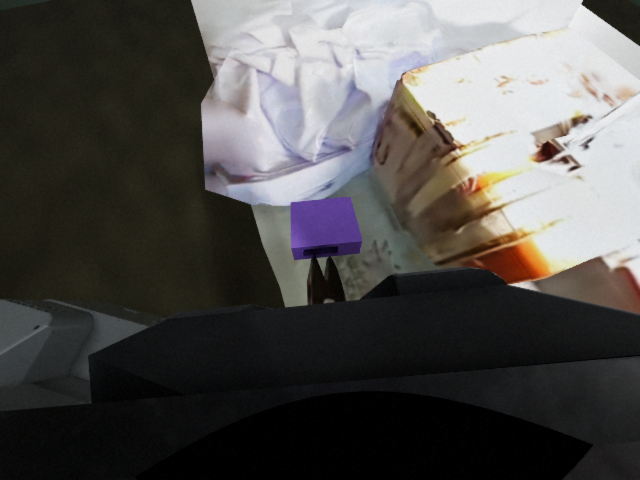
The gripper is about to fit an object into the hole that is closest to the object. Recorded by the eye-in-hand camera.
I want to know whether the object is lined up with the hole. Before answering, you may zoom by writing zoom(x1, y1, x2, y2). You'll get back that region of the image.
zoom(270, 220, 370, 320)
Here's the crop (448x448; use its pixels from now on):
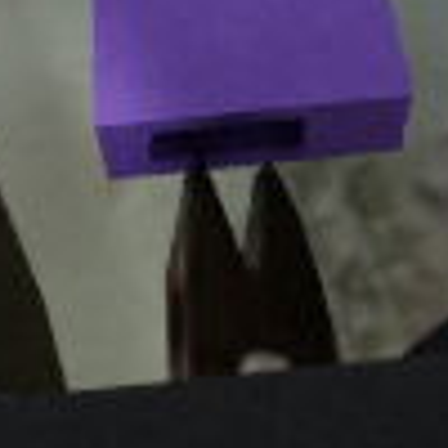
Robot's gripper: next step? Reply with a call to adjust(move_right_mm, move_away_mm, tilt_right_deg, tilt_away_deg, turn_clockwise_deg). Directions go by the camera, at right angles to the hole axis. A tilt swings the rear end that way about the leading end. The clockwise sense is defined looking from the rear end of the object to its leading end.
adjust(0.1, -0.4, 0, 0, -24)
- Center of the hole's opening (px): (226, 140)
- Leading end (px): (228, 162)
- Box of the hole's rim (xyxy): [145, 117, 305, 162]
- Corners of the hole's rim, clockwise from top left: (145, 133), (305, 117), (304, 146), (150, 162)
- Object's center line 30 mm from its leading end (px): (252, 355)
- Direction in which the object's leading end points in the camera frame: [-0.10, -0.78, 0.62]
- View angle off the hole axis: 55.3 deg
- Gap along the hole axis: 4 mm
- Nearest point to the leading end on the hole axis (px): (229, 160)
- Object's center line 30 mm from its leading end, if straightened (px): (250, 355)
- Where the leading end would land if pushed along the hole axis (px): (225, 141)
